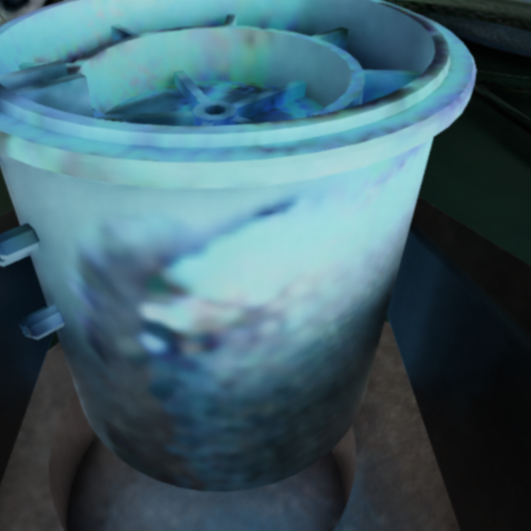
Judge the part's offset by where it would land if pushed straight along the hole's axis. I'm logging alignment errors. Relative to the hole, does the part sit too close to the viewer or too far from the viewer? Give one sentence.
It sits too far from the viewer.
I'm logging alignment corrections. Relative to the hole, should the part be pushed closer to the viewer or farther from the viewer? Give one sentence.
It should be pushed closer to the viewer.
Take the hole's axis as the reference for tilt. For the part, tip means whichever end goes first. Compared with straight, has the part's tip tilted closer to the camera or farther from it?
Farther from the camera.
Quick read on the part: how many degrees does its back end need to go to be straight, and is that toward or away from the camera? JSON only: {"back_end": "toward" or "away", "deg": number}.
{"back_end": "away", "deg": 7}
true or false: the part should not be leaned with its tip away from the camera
true
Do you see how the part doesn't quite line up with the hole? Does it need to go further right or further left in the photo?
It needs to go further left.
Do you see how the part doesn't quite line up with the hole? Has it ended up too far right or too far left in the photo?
It's ended up too far right.
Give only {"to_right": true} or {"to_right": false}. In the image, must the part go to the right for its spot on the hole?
{"to_right": false}
